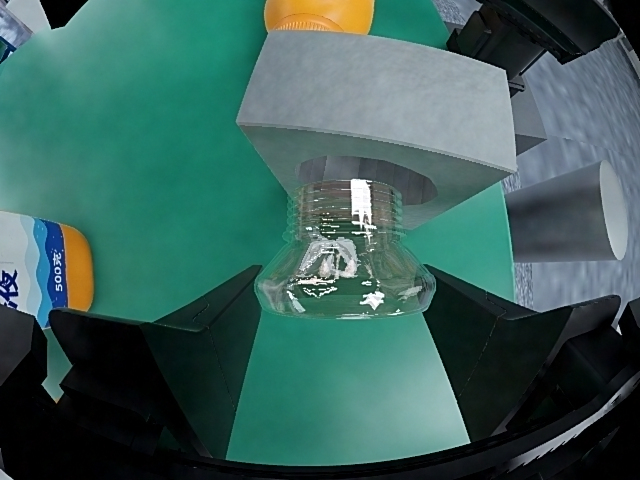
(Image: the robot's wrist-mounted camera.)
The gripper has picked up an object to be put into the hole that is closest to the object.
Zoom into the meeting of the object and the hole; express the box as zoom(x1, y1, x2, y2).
zoom(200, 80, 480, 360)
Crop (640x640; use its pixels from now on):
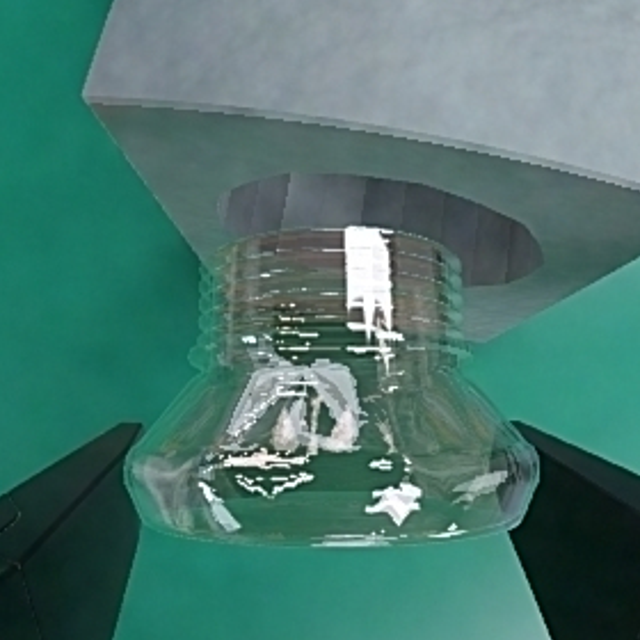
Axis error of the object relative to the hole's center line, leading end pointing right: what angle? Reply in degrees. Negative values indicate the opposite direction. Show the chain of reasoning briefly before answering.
Leading end at (330, 270)
30 mm back along its center line: (332, 449)
If it were straight, that would be at (299, 446)
The difference has a component of 32.6 px right
At about 6.13 px/mm, that's 32.6 / 6.13 = 5.3 mm
Its back end leans asin(5.3 / 30) = 10° that way, so its leading end points left
Answer: -10
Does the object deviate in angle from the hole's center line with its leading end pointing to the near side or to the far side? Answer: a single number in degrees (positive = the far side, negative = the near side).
3
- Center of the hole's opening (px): (378, 241)
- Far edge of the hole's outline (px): (368, 280)
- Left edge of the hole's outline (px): (216, 217)
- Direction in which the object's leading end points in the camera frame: [0.00, -0.99, 0.15]
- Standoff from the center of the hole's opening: 6.0 mm
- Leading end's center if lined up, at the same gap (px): (373, 275)
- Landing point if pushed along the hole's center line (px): (336, 236)
